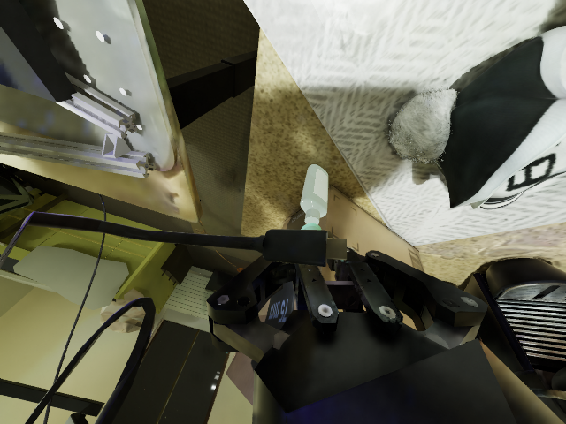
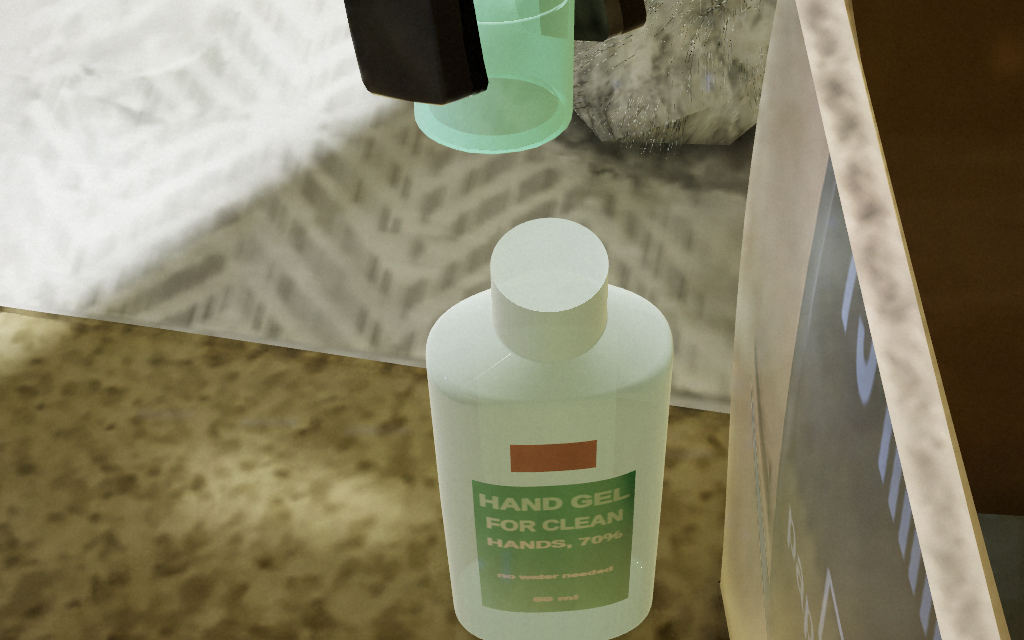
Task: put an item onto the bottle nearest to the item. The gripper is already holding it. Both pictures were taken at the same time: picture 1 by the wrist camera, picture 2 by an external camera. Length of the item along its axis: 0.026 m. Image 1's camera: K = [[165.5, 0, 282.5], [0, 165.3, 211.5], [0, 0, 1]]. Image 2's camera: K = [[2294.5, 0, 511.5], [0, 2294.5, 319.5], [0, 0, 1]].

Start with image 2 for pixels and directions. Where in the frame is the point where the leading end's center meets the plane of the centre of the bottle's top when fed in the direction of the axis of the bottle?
[498, 215]
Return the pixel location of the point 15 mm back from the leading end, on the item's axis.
[492, 21]
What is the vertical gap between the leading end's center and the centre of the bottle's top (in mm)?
23.2 mm
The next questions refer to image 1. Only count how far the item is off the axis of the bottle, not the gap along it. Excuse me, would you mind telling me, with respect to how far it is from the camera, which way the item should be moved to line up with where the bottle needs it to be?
Farther from the camera
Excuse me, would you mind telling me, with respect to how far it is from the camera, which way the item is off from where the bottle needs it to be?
Too near the camera
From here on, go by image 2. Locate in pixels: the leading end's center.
[493, 114]
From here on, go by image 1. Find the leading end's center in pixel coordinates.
[310, 231]
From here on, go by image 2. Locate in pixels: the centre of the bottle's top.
[549, 264]
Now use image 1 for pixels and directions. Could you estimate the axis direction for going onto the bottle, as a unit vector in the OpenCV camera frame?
[0.21, -0.74, 0.64]
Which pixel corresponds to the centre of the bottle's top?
[311, 221]
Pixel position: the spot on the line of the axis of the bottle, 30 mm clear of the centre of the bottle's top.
[309, 242]
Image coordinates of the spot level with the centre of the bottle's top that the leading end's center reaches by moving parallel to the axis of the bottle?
[312, 215]
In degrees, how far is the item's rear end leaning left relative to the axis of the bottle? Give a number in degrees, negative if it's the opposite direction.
-12.8
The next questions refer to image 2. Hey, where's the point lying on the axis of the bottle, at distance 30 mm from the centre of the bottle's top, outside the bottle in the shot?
[546, 132]
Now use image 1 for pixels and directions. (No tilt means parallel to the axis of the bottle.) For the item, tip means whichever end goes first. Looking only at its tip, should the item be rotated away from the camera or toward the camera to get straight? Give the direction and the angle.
Toward the camera, 13.6°
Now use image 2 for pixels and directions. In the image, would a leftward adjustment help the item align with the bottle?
No
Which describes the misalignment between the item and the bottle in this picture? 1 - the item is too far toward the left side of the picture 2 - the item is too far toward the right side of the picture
1
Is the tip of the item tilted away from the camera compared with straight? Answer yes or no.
no
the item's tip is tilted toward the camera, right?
yes
